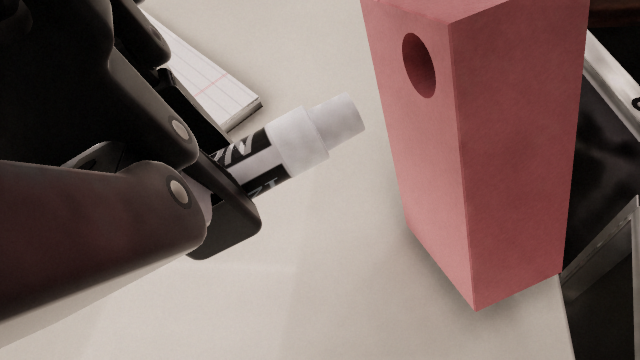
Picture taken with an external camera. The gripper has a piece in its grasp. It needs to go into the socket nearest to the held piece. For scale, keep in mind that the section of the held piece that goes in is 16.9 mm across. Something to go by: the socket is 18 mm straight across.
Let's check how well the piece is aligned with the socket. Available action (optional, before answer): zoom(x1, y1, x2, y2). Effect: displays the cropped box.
zoom(90, 0, 440, 350)
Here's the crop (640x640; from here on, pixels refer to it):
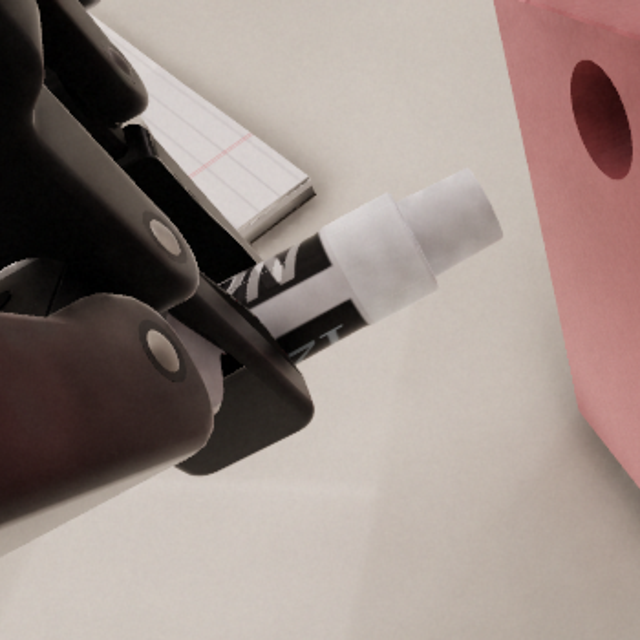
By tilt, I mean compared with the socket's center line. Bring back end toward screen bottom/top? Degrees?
Toward screen top, 6°
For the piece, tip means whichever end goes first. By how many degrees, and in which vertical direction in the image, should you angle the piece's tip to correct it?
6° down
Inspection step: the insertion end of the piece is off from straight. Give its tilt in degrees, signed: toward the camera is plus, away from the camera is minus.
6°
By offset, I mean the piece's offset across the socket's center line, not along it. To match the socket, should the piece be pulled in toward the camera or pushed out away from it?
Pulled in
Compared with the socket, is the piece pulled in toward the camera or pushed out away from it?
Pushed out
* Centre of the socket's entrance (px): (599, 121)
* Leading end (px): (484, 203)
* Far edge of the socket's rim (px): (578, 131)
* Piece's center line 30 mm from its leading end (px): (312, 295)
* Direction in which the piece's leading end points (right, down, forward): [0.88, -0.47, -0.04]
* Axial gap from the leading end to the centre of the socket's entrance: 19.0 mm
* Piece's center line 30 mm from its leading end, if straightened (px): (301, 277)
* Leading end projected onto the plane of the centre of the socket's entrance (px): (596, 158)
